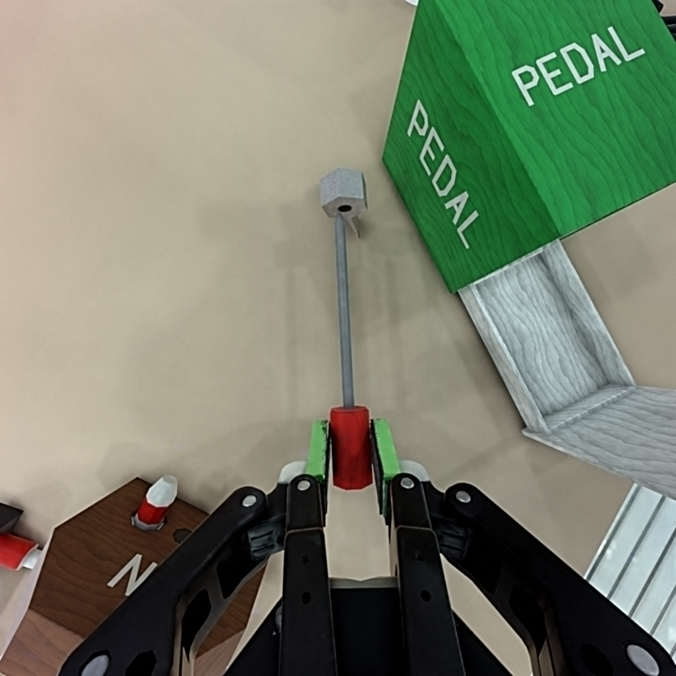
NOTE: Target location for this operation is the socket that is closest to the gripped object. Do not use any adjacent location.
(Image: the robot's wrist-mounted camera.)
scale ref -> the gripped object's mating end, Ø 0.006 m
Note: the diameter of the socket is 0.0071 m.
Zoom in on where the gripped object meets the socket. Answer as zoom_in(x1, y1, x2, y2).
zoom_in(300, 180, 400, 280)
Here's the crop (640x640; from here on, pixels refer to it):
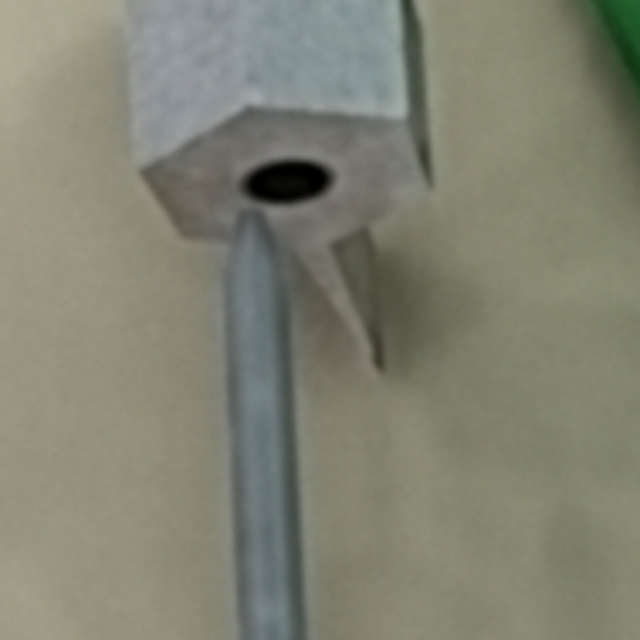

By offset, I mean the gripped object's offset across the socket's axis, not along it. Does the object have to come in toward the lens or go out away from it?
out

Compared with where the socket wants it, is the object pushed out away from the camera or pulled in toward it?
Pulled in

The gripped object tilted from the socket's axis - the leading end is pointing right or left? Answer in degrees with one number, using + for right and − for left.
1

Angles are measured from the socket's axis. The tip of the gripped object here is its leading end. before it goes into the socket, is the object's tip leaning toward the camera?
no

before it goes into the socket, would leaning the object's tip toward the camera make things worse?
no
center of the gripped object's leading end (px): (250, 211)
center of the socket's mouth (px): (287, 182)
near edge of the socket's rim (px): (286, 161)
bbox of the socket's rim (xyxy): [247, 161, 328, 202]
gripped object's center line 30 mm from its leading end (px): (268, 550)
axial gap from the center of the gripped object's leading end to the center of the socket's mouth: 0.33 cm
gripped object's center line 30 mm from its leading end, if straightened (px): (272, 553)
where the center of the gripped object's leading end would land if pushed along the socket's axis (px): (248, 174)
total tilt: 2°
